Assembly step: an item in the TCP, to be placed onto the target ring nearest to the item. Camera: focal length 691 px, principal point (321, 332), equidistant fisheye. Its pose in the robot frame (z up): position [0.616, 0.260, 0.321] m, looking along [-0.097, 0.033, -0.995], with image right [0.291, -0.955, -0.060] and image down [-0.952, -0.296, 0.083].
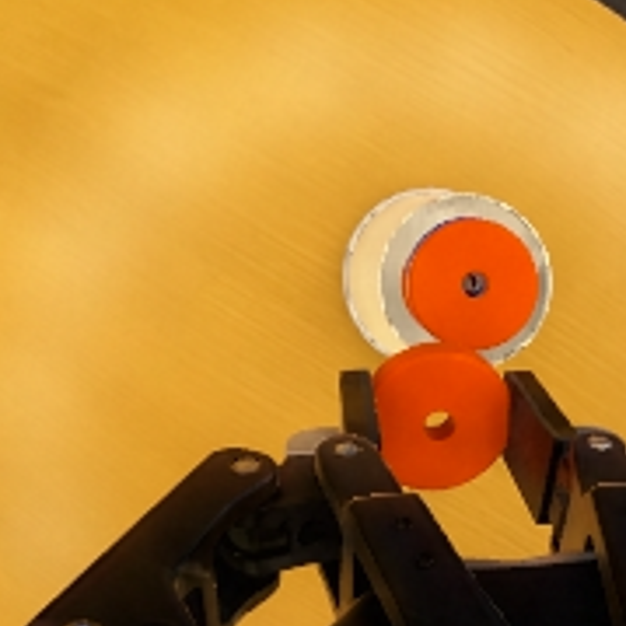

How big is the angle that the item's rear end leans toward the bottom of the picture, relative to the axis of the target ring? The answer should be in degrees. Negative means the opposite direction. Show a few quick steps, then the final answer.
Leading end at (432, 409)
10 mm back along its center line: (439, 426)
If it were straight, that would be at (436, 417)
The difference has a component of 9.3 px toward the bottom of the picture
At about 4.09 px/mm, that's 9.3 / 4.09 = 2.3 mm
Its rear end leans asin(2.3 / 10) = 13° that way, so its leading end points toward the top of the picture
So: 13
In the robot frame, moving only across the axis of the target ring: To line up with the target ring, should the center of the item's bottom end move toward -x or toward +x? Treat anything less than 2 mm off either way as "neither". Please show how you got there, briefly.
Move to the right ≈ 13.6 mm, along [0.29, -0.96, 0.00]
Move toward the bottom of the picture ≈ -31.1 mm, along [-0.96, -0.29, 0.00]
x: 13.6 × 0.29 + -31.1 × -0.96 = 33.8 mm
So: +x
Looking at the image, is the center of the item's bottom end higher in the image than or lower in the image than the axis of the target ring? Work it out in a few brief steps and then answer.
Leading end at (432, 409), target ring at (475, 284)
Gap along the axis ≈ 20.6 mm
Pushed straight on, it lands at (425, 395)
Its miss has a component of 111.0 px toward the bottom of the picture
Scale that way ≈ 3.57 px/mm
Offset = 111.0 / 3.57 = 31.1 mm
So: lower
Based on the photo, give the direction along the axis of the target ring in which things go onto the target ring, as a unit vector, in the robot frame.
[0.00, 0.00, -1.00]
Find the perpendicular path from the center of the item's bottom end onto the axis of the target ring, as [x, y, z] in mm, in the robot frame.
[33.7, -3.9, 0.0]
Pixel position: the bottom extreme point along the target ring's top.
(474, 351)
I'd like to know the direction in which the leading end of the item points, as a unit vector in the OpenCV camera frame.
[-0.02, -0.31, 0.95]
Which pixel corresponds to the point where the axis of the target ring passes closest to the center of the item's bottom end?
(488, 286)
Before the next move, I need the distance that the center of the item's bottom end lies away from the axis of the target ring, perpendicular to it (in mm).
34.0 mm
